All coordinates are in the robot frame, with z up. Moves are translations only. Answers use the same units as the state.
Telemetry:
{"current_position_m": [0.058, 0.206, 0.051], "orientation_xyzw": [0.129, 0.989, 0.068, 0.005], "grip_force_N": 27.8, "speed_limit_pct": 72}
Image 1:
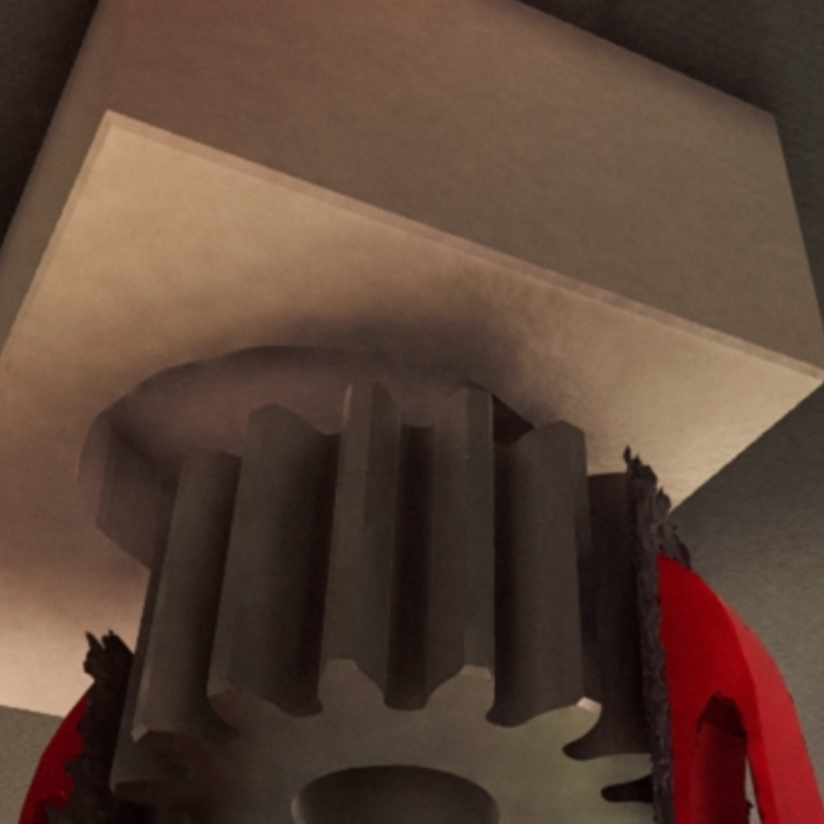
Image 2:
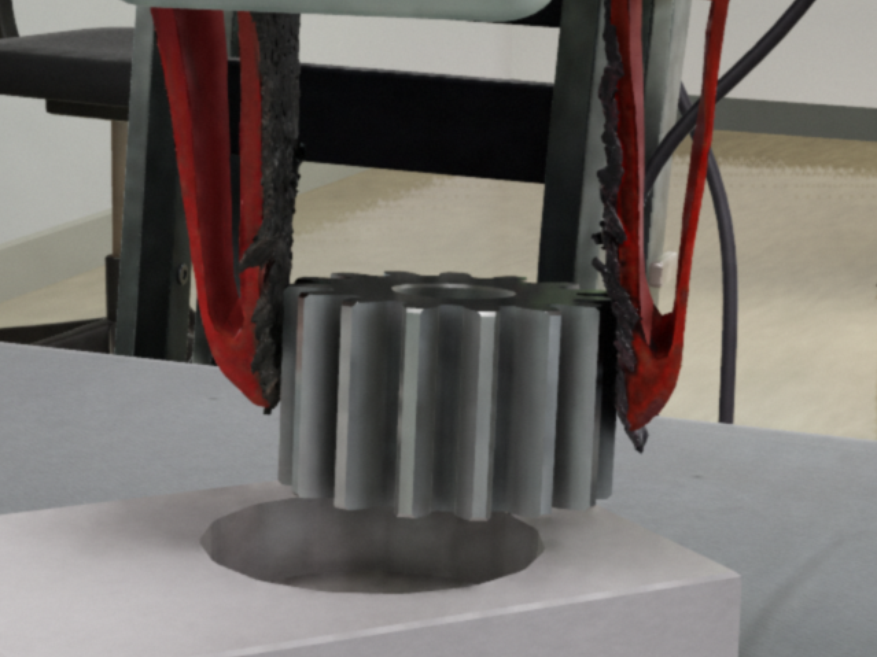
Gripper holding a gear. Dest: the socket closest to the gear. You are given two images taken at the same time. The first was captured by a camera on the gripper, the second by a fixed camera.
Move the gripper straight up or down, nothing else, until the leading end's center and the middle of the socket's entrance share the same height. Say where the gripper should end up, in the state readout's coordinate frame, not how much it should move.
[0.058, 0.206, 0.043]

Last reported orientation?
[0.129, 0.989, 0.068, 0.005]

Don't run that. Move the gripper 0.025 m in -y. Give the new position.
[0.058, 0.181, 0.051]
